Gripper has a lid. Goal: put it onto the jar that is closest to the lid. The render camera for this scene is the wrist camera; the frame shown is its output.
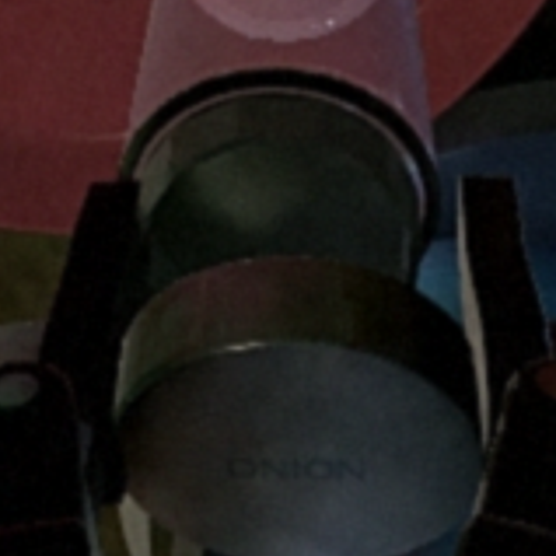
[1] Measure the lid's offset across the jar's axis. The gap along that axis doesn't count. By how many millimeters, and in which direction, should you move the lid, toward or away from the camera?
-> 7.7 mm toward the camera
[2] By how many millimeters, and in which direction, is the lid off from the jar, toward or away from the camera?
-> 7.7 mm away from the camera
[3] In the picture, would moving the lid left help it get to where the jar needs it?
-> Yes
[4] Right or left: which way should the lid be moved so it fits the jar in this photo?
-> left
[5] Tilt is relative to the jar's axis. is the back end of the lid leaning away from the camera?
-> yes
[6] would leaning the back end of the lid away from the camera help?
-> no
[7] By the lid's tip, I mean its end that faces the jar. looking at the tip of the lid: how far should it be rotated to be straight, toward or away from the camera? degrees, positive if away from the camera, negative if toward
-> +6°
